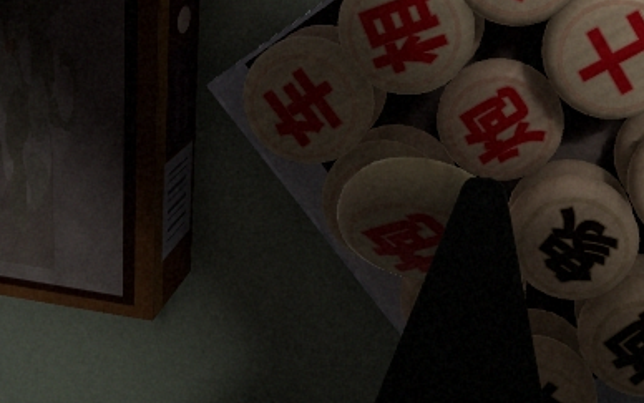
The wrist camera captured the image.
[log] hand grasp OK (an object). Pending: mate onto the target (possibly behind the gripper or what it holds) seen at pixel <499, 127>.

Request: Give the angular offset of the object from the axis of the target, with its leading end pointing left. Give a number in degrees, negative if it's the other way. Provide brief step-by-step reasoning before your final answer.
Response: Leading end at (426, 200)
10 mm back along its center line: (414, 257)
If it were straight, that would be at (418, 234)
The difference has a component of 3.2 px left
At about 6.75 px/mm, that's 3.2 / 6.75 = 0.5 mm
Its back end leans asin(0.5 / 10) = 3° that way, so its leading end points right
Answer: -3

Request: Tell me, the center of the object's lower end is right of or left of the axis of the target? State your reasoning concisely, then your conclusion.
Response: Leading end at (426, 200), target at (499, 127)
Gap along the axis ≈ 30.8 mm
Pushed straight on, it lands at (441, 125)
Its miss has a component of 58.4 px left
Scale that way ≈ 4.83 px/mm
Offset = 58.4 / 4.83 = 12.1 mm
Answer: Left

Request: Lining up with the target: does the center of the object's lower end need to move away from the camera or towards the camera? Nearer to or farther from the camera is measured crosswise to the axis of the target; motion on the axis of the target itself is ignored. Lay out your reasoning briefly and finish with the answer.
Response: Leading end at (426, 200), target at (499, 127)
Gap along the axis ≈ 30.8 mm
Pushed straight on, it lands at (441, 125)
Its miss has a component of 4.4 px away from the camera
Scale that way ≈ 4.51 px/mm
Offset = 4.4 / 4.51 = 1.0 mm
Answer: Towards

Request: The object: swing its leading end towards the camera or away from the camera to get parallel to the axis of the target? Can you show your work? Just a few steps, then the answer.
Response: Leading end at (426, 200)
10 mm back along its center line: (414, 257)
If it were straight, that would be at (418, 234)
The difference has a component of 28.3 px away from the camera
At about 6.06 px/mm, that's 28.3 / 6.06 = 4.7 mm
Its back end leans asin(4.7 / 10) = 28° that way, so its leading end points towards the camera
Answer: Away
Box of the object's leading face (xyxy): [350, 150, 503, 242]
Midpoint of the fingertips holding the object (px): (483, 198)
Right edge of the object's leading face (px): (504, 212)
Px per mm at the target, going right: 4.9
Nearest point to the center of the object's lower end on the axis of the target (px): (501, 203)
